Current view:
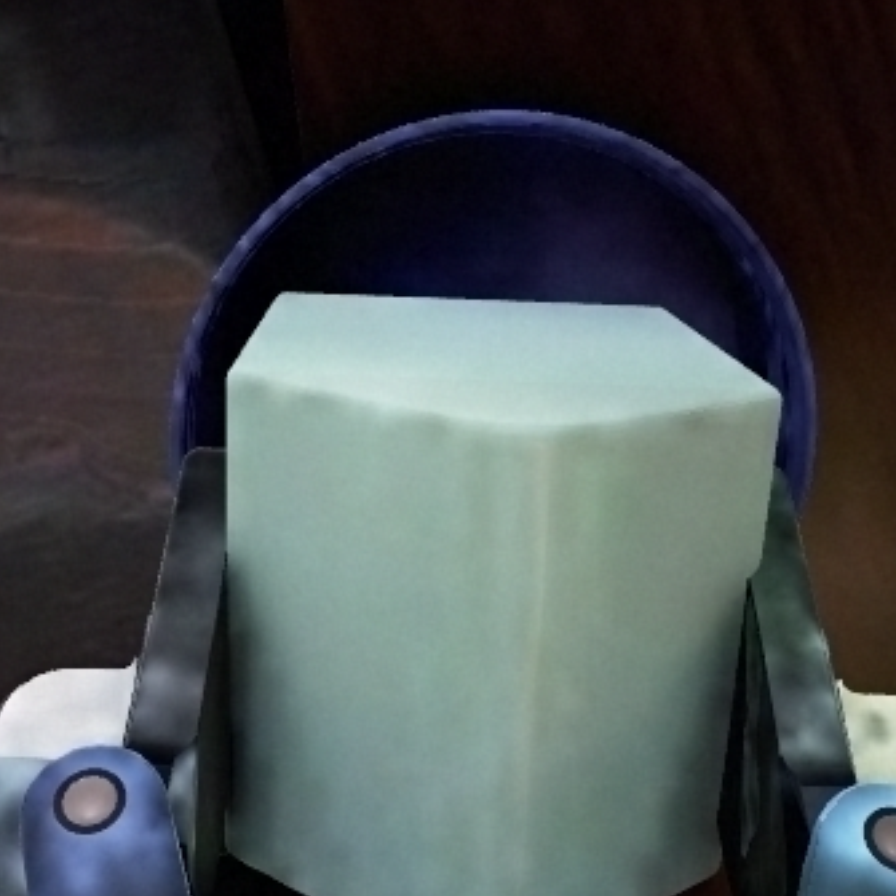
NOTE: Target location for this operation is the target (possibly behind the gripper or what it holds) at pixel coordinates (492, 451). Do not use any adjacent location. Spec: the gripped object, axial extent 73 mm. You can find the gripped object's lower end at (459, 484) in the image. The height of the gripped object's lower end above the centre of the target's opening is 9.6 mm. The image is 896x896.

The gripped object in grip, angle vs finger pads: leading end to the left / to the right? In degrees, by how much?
1.2 degrees left
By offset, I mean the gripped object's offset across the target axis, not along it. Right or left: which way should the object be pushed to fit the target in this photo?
It should be pushed to the right.
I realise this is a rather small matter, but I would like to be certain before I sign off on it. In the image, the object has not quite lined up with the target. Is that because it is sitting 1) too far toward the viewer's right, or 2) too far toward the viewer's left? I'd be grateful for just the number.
2
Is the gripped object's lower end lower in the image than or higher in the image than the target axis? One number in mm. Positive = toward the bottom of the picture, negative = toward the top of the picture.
2.4
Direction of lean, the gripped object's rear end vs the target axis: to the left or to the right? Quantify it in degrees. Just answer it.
2.8 degrees left
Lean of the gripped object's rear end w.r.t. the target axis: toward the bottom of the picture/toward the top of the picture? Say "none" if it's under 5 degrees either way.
none
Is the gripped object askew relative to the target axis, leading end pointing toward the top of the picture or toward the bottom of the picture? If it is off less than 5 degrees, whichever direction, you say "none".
none
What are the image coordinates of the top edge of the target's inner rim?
(501, 119)
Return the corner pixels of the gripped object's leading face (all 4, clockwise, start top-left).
(276, 290), (664, 306), (627, 661), (271, 646)
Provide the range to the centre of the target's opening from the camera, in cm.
18.6 cm
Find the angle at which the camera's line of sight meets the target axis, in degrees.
14.5
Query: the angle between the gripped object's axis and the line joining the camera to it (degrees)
15.8
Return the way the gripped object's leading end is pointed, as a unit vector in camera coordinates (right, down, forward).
[0.02, -0.30, 0.95]
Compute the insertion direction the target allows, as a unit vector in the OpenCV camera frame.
[-0.03, -0.28, 0.96]
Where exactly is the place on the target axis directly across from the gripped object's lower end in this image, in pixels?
(501, 466)
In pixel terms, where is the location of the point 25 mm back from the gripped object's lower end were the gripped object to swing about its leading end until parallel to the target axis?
(478, 536)
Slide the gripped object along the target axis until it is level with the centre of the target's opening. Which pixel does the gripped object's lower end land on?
(453, 467)
